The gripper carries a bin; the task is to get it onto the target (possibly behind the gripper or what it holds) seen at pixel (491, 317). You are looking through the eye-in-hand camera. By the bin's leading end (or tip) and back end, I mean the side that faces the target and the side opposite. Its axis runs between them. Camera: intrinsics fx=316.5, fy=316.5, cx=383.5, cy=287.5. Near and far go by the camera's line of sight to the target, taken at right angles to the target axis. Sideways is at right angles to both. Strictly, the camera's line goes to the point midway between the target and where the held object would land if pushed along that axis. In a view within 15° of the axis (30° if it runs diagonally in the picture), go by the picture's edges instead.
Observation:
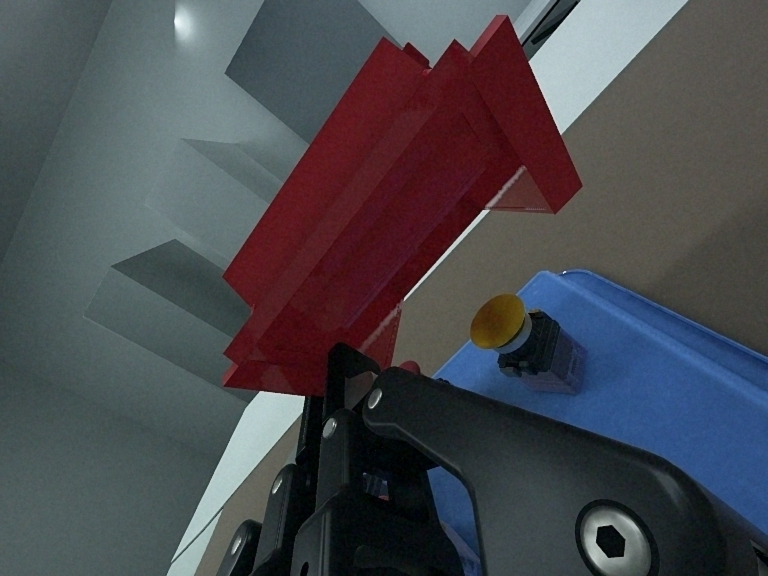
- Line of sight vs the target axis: 56°
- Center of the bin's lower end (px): [448, 271]
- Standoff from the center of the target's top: 42.2 mm
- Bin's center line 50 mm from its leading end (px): [382, 215]
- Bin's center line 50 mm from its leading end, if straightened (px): [381, 216]
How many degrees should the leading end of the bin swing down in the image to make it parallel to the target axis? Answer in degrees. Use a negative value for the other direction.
-1
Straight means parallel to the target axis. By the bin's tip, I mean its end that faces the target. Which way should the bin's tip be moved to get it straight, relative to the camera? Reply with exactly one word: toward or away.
away
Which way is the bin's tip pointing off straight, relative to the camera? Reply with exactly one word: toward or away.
toward
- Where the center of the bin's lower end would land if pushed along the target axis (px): [496, 311]
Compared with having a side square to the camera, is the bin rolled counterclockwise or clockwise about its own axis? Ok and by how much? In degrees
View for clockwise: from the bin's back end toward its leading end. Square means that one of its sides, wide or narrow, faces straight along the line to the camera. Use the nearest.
Clockwise, 6°
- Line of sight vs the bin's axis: 79°
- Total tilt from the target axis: 12°
